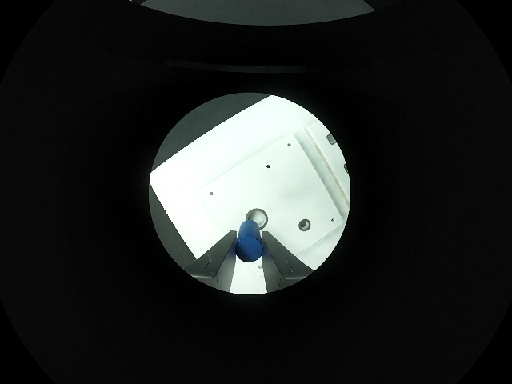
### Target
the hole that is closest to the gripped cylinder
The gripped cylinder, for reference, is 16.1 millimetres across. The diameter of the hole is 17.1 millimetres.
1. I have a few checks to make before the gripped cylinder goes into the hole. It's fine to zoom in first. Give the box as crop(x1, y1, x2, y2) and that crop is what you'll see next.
crop(190, 180, 290, 280)
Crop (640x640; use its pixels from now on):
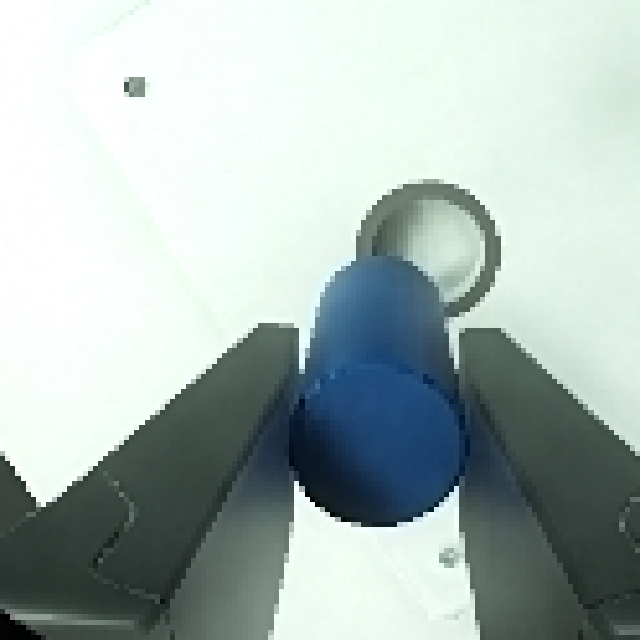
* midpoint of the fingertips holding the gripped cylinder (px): (362, 371)
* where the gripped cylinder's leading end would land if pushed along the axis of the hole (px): (382, 267)
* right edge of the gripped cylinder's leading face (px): (444, 315)
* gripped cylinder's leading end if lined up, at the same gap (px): (435, 298)
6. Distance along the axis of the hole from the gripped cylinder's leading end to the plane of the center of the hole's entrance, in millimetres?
Hard to tell when looking along the axis: roughly 21 to 41 mm. A look from the side would settle it.
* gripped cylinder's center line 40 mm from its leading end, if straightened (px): (377, 412)
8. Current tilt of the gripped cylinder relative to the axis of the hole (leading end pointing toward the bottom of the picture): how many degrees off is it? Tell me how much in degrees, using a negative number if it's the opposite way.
-0.5
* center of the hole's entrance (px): (428, 252)
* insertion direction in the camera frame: [-0.02, -0.04, 1.00]
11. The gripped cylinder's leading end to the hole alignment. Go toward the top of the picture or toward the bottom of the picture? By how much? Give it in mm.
up, 2.3 mm
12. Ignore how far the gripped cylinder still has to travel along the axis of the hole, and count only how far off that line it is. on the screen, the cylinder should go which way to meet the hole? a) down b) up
b
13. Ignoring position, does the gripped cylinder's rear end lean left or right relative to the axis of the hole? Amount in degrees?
right, 0.1 degrees
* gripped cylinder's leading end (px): (380, 316)
